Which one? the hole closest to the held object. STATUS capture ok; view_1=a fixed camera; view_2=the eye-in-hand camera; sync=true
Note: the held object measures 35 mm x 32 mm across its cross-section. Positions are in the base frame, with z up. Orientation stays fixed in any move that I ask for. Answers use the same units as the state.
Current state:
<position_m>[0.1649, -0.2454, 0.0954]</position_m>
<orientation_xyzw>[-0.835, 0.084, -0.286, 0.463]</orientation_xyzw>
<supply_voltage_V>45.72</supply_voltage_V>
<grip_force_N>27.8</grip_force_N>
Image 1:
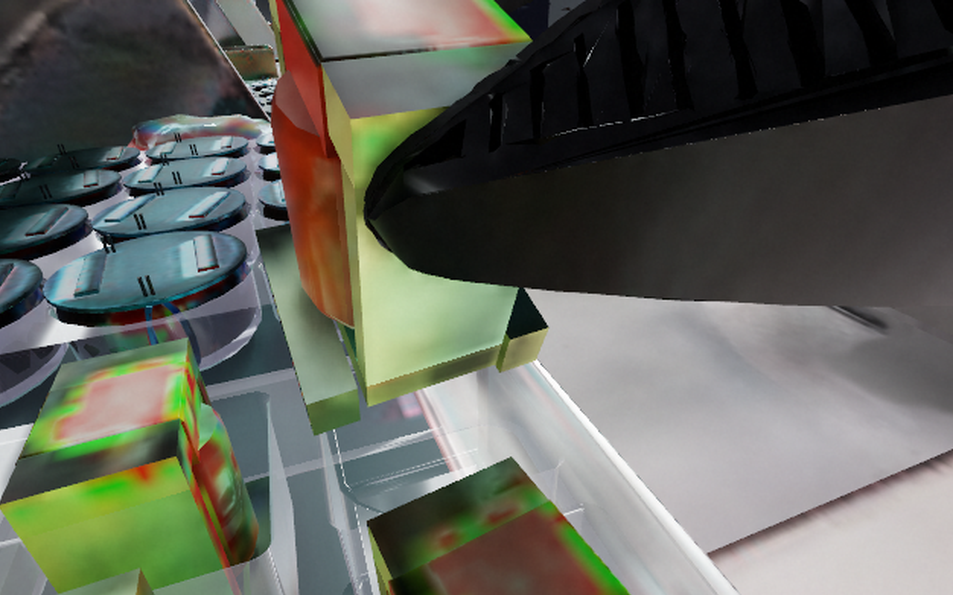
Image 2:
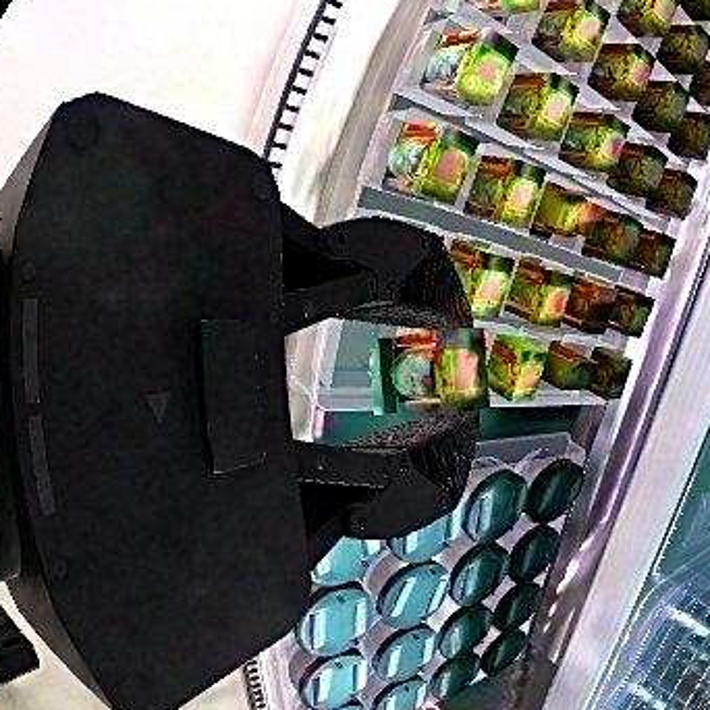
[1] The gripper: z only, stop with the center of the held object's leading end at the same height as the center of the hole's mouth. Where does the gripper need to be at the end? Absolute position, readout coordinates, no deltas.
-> [0.1649, -0.2454, 0.0749]
